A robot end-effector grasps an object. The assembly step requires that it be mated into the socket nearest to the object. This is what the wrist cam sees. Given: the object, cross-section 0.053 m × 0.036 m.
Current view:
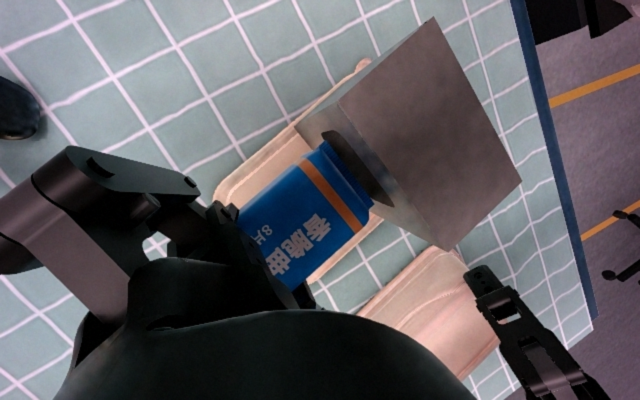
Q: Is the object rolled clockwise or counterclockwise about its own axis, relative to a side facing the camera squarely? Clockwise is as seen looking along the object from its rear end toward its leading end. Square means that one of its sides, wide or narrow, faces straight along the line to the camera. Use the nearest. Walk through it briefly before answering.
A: Across its leading end, its midline runs from (327, 142) to (372, 201)
Square to the camera, that would run from (325, 144) to (376, 202)
So it's rolled about 16° clockwise
Answer: Clockwise
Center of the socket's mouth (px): (356, 169)
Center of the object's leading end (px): (351, 173)
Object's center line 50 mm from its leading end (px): (288, 228)
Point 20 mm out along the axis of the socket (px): (331, 191)
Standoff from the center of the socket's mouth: 3.2 mm
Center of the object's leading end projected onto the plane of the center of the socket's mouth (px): (355, 169)
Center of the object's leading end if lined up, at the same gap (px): (352, 173)
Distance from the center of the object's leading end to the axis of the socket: 3.0 mm
